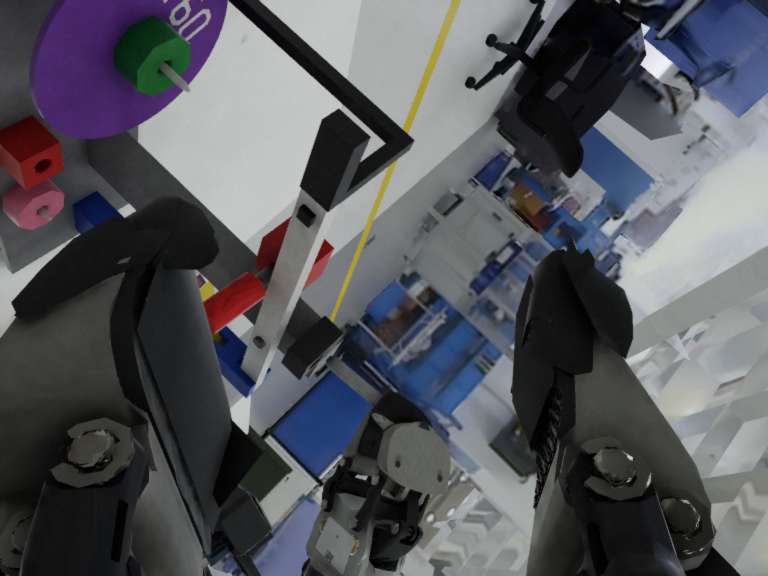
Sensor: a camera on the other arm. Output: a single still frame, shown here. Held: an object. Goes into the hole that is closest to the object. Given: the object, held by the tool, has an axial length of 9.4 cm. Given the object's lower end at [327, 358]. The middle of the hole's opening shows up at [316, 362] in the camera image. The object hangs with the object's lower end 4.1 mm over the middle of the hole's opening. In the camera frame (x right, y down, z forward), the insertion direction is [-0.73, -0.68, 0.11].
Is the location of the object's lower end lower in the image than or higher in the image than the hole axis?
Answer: higher

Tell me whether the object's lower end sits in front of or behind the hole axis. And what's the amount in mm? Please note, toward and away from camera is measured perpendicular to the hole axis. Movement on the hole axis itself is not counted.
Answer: Hard to tell from this view: somewhere between 13.0 mm in front and 16.0 mm behind. A closer look or another angle would help.

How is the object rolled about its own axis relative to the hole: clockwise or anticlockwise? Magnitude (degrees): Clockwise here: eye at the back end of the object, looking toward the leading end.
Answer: Hard to tell from this view: probably between 21° clockwise and 18° anticlockwise. I'd look again from closer, or from another side.

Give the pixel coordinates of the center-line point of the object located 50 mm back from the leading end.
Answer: [378, 401]

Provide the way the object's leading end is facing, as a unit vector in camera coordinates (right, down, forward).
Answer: [-0.77, -0.63, 0.08]

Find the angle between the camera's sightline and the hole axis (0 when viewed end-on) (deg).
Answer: 84°

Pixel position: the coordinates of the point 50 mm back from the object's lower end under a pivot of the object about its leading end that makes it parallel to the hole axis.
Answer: [375, 404]

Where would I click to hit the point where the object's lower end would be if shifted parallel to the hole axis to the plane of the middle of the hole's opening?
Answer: [323, 355]

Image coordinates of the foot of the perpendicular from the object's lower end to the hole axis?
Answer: [319, 366]

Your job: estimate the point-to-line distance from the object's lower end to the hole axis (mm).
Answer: 9.1 mm
